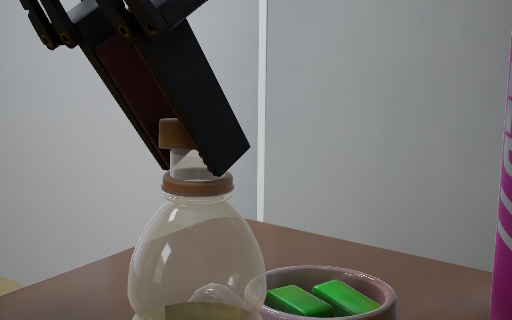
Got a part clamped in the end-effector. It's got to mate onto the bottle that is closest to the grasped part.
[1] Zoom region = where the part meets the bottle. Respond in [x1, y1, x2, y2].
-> [120, 100, 260, 240]
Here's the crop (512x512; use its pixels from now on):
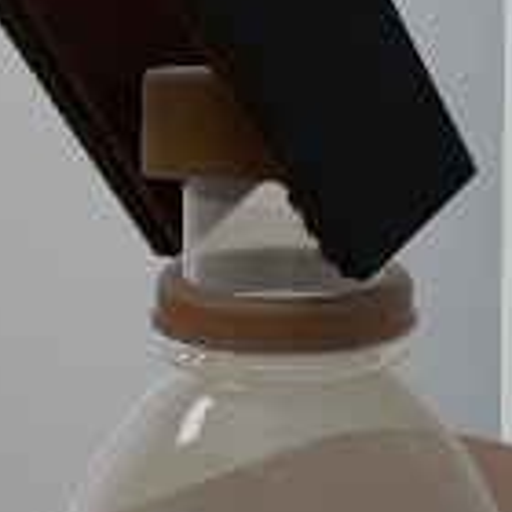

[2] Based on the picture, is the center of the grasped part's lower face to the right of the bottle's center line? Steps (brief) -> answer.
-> Bottom at [266, 175], bottle at [284, 273]
Gap along the axis ≈ 12.3 mm
Pushed straight on, it lands at [266, 267]
Its miss has a component of 18.1 px left
Scale that way ≈ 7.69 px/mm
Offset = 18.1 / 7.69 = 2.4 mm
=> no

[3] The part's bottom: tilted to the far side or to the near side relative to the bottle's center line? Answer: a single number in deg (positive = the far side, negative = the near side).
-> -8

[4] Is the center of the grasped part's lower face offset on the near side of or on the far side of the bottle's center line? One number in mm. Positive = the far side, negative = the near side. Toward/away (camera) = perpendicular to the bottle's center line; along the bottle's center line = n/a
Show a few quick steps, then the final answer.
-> Bottom at [266, 175], bottle at [284, 273]
Gap along the axis ≈ 12.3 mm
Pushed straight on, it lands at [266, 267]
Its miss has a component of 6.0 px to the far side
Scale that way ≈ 1.75 px/mm
Offset = 6.0 / 1.75 = 3.4 mm
=> 3.4
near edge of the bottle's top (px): [285, 304]
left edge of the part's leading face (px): [141, 174]
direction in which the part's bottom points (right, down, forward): [-0.01, 1.00, 0.07]
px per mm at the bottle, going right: 7.7
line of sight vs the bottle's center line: 77°
